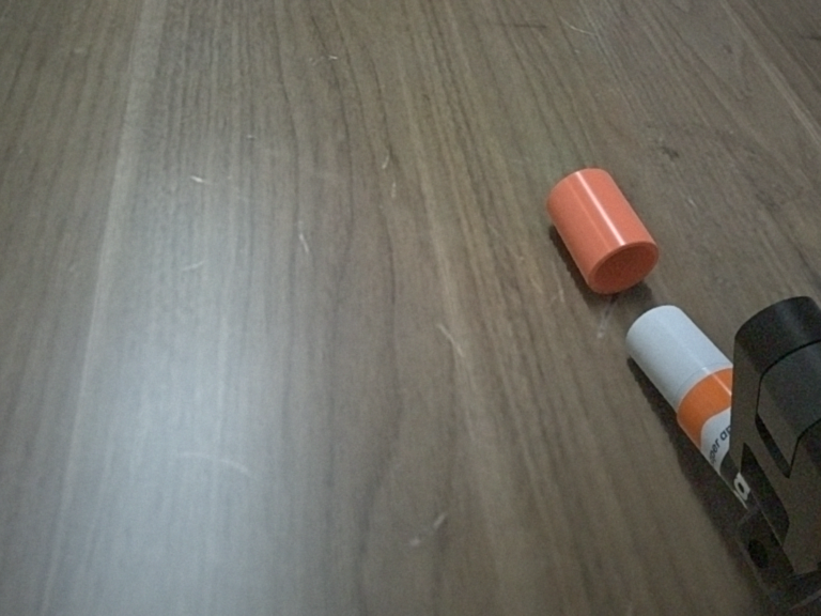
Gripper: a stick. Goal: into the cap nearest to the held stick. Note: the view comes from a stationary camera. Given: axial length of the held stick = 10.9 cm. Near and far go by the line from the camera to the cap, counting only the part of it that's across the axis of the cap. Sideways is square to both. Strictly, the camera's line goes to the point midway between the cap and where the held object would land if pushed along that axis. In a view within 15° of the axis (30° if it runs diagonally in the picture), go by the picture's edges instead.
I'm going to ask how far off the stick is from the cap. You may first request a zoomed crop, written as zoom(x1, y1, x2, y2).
zoom(471, 170, 821, 520)
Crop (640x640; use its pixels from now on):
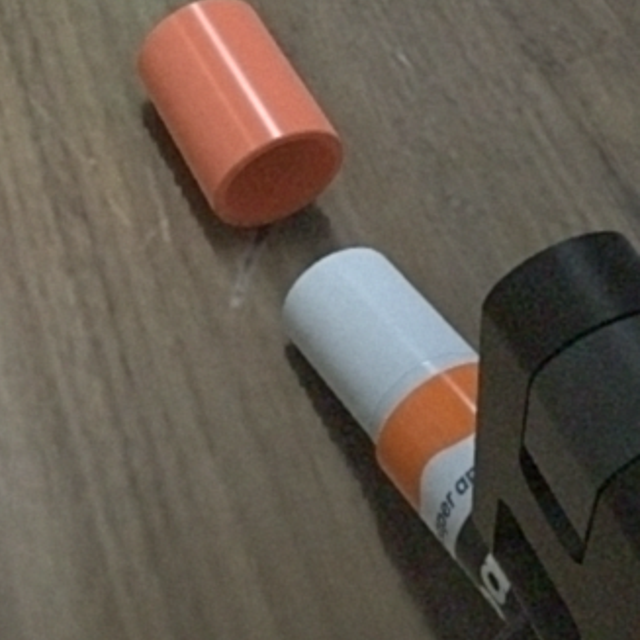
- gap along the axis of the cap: 23.5 mm
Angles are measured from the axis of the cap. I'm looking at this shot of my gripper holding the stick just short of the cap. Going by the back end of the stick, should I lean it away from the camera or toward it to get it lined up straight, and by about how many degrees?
Away from the camera, 12.0°
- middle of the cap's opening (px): [279, 180]
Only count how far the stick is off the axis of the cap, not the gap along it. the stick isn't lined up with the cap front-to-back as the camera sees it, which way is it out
back, away from the camera
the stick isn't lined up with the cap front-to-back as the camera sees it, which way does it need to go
forward, toward the camera
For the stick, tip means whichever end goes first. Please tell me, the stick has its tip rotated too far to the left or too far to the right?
Too far to the left.
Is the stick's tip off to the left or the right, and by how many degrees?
The left, 7.8°
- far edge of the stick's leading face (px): [356, 327]
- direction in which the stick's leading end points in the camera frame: [-0.30, -0.58, 0.76]
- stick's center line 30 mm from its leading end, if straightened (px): [425, 442]
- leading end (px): [335, 296]
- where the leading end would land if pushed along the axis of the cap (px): [273, 194]
